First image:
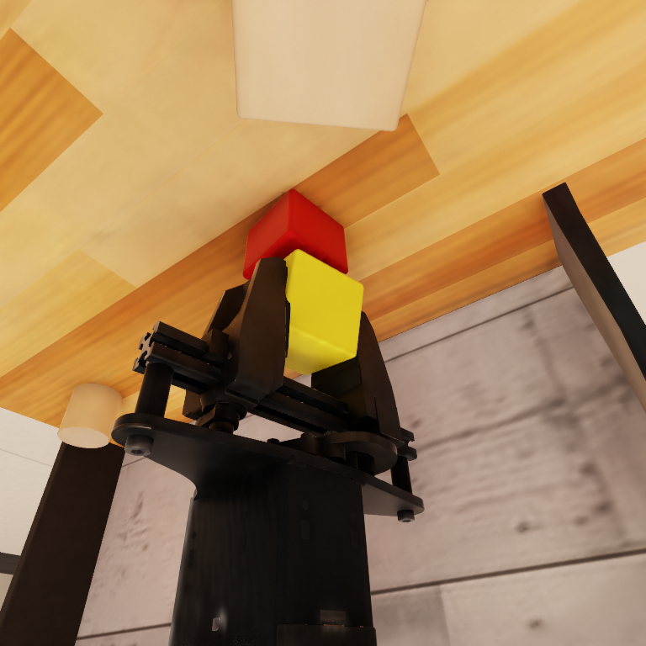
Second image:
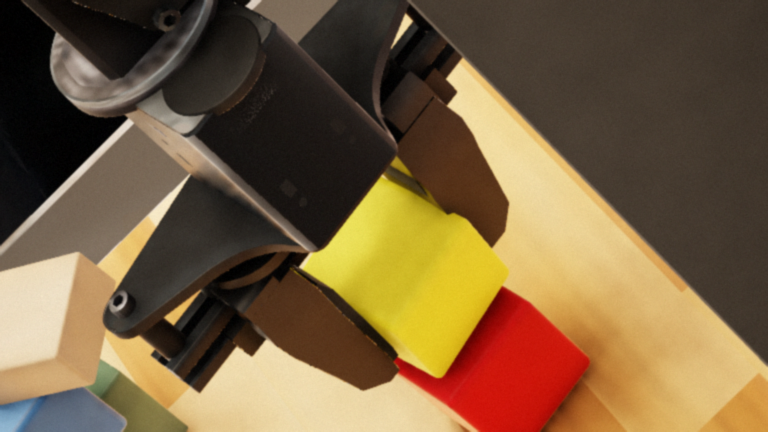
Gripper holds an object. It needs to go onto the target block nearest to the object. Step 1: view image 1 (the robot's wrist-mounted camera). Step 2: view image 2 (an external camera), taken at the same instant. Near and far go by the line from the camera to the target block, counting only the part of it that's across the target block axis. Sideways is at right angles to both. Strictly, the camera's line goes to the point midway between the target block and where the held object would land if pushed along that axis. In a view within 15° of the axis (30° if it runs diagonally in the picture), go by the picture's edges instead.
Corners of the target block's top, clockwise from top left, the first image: (240, 278), (290, 231), (350, 273), (299, 311)
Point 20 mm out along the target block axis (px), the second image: (402, 285)
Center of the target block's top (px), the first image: (295, 275)
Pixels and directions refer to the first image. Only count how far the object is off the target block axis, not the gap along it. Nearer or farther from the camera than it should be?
nearer
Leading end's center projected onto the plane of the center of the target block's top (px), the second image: (442, 314)
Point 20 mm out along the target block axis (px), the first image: (295, 315)
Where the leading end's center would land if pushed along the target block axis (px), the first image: (308, 270)
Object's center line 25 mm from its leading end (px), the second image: (387, 256)
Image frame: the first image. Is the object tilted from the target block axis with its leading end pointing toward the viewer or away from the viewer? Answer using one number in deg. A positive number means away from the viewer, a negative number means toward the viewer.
-13
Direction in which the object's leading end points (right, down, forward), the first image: [0.13, -0.88, 0.46]
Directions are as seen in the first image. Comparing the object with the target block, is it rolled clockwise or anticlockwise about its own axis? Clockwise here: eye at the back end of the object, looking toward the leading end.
Anticlockwise
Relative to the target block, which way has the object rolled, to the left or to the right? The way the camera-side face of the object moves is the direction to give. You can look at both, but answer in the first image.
Left
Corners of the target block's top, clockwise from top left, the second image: (453, 255), (528, 300), (448, 405), (375, 356)
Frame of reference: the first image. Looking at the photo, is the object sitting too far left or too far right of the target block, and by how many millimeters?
Too far right, 5 mm
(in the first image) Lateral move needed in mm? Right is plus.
-5 mm
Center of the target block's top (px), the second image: (450, 329)
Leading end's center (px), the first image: (308, 281)
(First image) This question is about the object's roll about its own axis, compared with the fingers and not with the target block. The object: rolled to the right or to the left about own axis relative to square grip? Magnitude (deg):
Left, 6°
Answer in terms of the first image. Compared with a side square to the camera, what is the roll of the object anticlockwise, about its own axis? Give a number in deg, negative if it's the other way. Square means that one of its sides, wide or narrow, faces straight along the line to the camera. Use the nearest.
-30
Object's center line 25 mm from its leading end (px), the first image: (297, 342)
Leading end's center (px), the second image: (428, 301)
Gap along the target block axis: 6 mm
